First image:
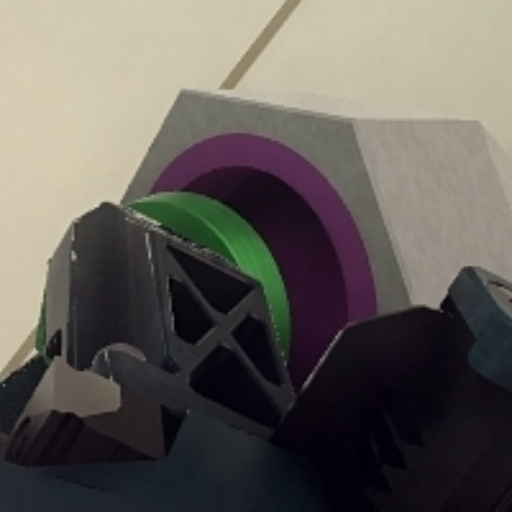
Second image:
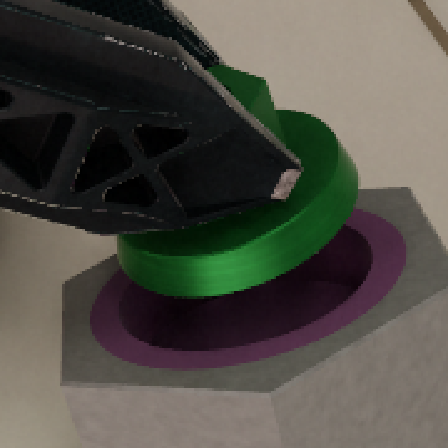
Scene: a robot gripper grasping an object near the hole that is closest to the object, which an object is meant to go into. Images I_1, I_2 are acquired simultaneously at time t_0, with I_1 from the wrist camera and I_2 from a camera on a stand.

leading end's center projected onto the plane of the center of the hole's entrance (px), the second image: [246, 263]
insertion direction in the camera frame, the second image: [0.32, 0.79, 0.52]

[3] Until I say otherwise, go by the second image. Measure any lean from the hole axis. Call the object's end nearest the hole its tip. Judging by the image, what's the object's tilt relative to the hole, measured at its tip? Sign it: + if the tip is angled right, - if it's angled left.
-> 5.0°

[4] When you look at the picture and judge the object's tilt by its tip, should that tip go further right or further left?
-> The tip should go further left.
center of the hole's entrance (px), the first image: [239, 300]
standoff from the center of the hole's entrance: 9.7 mm

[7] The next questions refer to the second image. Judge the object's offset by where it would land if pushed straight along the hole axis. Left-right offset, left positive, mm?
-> -1.5 mm

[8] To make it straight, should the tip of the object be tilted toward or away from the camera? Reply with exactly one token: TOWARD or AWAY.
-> TOWARD
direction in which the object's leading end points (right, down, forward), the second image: [0.41, 0.64, 0.65]
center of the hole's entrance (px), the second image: [241, 280]
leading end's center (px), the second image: [234, 213]
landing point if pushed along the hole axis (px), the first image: [219, 317]

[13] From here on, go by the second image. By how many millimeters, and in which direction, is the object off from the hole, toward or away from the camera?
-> 5.5 mm away from the camera

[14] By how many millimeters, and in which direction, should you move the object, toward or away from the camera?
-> 5.5 mm toward the camera
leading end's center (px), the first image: [176, 323]
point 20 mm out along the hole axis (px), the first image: [148, 311]

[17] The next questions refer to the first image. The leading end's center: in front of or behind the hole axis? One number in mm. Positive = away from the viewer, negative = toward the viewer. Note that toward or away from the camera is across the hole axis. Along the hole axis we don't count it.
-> 5.2
